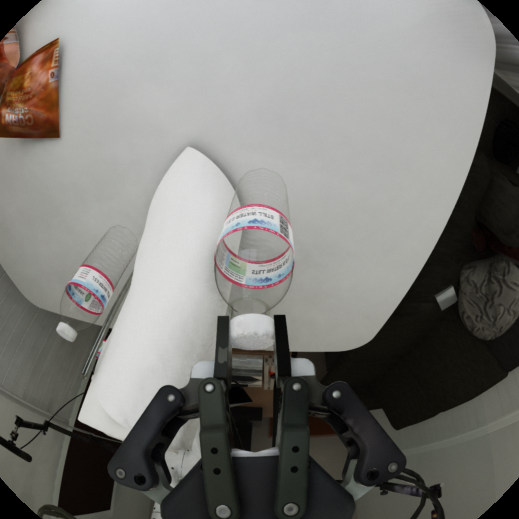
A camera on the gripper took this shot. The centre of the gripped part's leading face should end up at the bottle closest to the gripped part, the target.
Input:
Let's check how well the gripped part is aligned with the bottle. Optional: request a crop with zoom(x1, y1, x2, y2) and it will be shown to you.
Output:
zoom(200, 290, 300, 390)
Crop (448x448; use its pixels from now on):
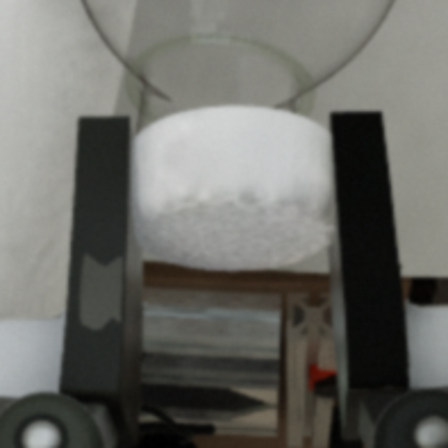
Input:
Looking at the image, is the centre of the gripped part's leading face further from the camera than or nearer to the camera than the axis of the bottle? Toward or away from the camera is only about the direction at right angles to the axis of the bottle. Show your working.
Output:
Leading end at (234, 155), bottle at (213, 153)
Gap along the axis ≈ 4.4 mm
Pushed straight on, it lands at (236, 128)
Its miss has a component of 27.1 px nearer to the camera
Scale that way ≈ 3.86 px/mm
Offset = 27.1 / 3.86 = 7.0 mm
Answer: nearer
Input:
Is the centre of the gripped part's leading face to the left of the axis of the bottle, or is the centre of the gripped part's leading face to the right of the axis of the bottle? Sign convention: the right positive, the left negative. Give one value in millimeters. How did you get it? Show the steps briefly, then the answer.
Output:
Leading end at (234, 155), bottle at (213, 153)
Gap along the axis ≈ 4.4 mm
Pushed straight on, it lands at (236, 128)
Its miss has a component of 20.5 px to the right
Scale that way ≈ 7.29 px/mm
Offset = 20.5 / 7.29 = 2.8 mm
Answer: 2.8
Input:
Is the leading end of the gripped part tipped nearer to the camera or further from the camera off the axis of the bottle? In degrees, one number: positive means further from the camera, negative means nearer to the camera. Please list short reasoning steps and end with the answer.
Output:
If it were straight, the gripped part would be seen about 58° from end-on
It's seen about 63° from end-on
Its back end leans 63 - 58 = 5° further from the camera, so its leading end points nearer to the camera
Answer: -5
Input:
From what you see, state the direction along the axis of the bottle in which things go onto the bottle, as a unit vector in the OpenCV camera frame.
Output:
[0.05, -0.67, 0.74]
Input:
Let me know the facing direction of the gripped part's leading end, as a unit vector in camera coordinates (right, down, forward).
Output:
[-0.03, -0.74, 0.68]
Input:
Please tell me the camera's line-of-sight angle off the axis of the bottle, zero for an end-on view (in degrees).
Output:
58
